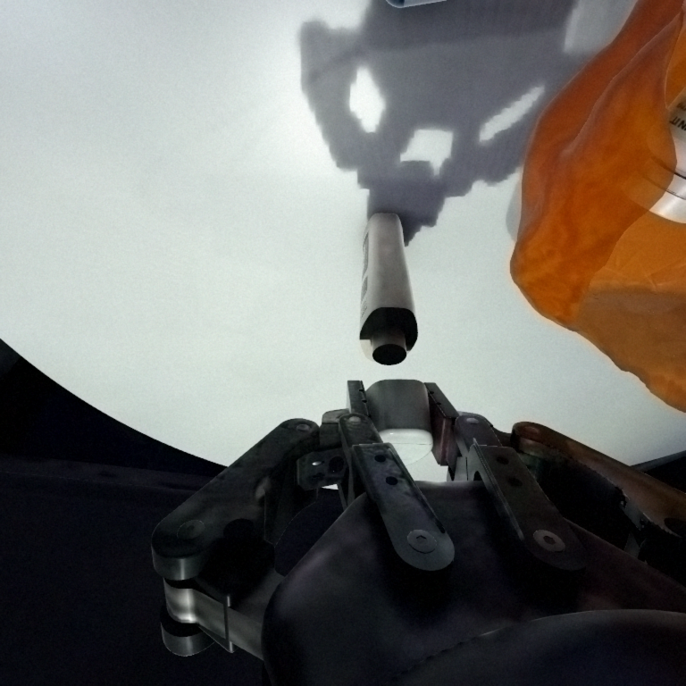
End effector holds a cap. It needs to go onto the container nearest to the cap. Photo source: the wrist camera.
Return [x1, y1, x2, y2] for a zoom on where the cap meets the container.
[260, 270, 460, 470]
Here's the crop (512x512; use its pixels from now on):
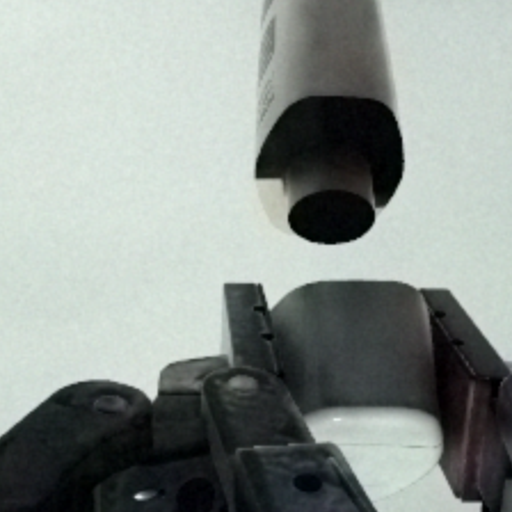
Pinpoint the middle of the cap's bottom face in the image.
[339, 340]
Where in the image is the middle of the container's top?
[331, 218]
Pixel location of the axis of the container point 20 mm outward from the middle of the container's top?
[337, 299]
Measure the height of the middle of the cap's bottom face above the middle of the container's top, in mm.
31 mm
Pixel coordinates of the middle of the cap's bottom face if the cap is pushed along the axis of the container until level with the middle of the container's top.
[330, 210]
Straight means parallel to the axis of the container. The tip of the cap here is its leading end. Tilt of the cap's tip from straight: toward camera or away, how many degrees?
Toward, 6°
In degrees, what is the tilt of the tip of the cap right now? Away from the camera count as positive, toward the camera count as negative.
-6°
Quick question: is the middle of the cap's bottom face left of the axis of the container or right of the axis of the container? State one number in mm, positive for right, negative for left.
0
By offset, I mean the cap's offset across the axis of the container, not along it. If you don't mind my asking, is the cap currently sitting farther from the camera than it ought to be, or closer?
closer
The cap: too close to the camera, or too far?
Too close
